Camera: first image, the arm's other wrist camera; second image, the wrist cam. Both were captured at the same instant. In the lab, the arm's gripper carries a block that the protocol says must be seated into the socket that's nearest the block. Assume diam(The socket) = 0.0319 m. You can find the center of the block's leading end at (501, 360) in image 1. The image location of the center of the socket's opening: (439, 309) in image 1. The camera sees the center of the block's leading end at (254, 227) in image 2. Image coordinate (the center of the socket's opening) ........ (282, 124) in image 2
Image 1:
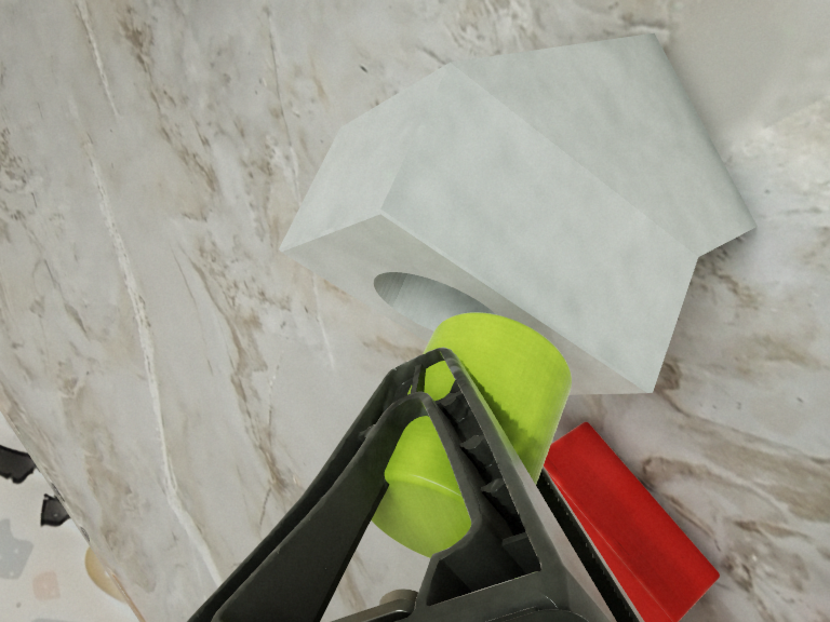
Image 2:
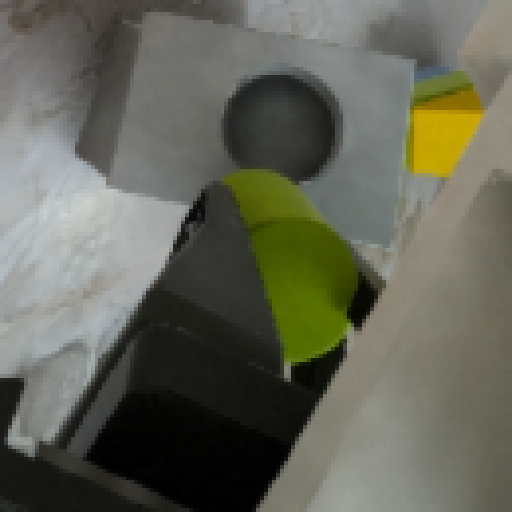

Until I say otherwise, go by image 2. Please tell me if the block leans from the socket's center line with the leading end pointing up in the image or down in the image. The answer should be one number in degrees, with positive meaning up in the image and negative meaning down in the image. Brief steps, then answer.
Leading end at (254, 227)
30 mm back along its center line: (280, 276)
If it were straight, that would be at (261, 233)
The difference has a component of 43.5 px down in the image
At about 5.29 px/mm, that's 43.5 / 5.29 = 8.2 mm
Its tail end leans asin(8.2 / 30) = 16° that way, so its leading end points up in the image
Answer: 16

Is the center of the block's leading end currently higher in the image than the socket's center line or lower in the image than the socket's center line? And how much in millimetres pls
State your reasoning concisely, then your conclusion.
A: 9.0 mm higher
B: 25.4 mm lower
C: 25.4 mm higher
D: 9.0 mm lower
Leading end at (254, 227), socket at (282, 124)
Gap along the axis ≈ 12.3 mm
Pushed straight in, it lands at (252, 225)
Its miss has a component of 101.6 px down in the image
Scale that way ≈ 4.0 px/mm
Offset = 101.6 / 4.0 = 25.4 mm
Answer: B

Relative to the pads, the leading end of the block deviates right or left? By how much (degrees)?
0°

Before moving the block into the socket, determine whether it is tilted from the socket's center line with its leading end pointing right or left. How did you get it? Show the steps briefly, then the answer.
Leading end at (254, 227)
30 mm back along its center line: (280, 276)
If it were straight, that would be at (261, 233)
The difference has a component of 18.1 px right
At about 4.99 px/mm, that's 18.1 / 4.99 = 3.6 mm
Its tail end leans asin(3.6 / 30) = 7° that way, so its leading end points left
Answer: left
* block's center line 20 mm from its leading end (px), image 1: (466, 443)
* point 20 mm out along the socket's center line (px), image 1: (404, 390)
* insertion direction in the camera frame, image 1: [0.38, -0.87, 0.32]
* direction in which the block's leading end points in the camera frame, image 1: [0.38, -0.72, 0.58]
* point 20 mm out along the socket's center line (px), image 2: (288, 116)
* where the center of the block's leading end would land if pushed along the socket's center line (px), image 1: (523, 305)
